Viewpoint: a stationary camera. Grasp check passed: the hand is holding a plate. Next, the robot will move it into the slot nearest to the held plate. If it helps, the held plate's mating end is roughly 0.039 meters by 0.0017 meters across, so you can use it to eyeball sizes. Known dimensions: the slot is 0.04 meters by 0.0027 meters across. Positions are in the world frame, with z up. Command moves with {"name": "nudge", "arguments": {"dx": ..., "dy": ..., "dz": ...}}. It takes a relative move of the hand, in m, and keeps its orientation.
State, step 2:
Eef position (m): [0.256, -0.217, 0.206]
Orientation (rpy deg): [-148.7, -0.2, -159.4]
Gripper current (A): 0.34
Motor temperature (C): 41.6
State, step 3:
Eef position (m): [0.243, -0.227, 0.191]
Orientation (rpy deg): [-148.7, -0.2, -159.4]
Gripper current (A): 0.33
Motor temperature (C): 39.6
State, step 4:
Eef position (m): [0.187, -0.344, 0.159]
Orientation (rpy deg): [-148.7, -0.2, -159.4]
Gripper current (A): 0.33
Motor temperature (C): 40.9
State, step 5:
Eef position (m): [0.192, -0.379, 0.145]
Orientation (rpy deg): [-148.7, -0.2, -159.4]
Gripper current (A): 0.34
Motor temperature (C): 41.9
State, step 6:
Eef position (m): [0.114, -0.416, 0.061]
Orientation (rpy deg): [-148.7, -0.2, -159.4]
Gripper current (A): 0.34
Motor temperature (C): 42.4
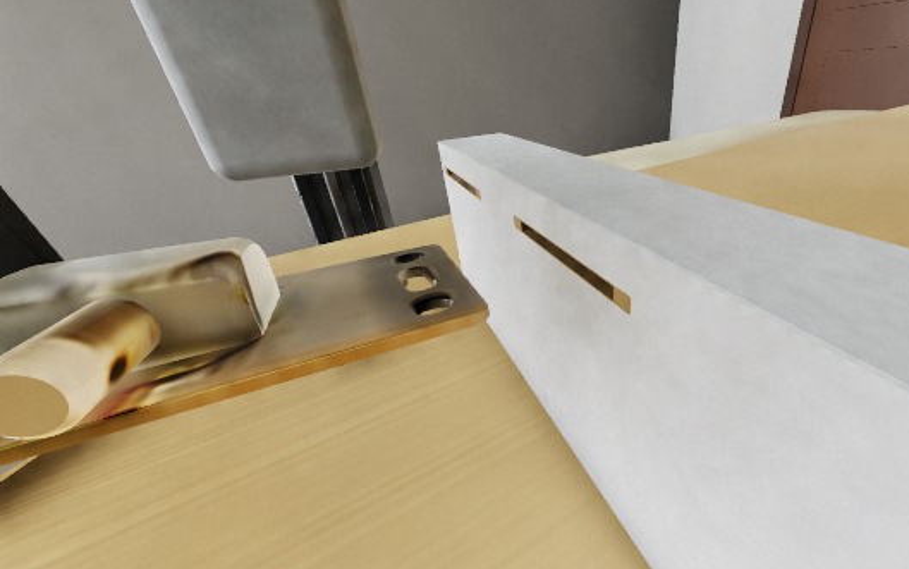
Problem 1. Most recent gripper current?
0.34 A
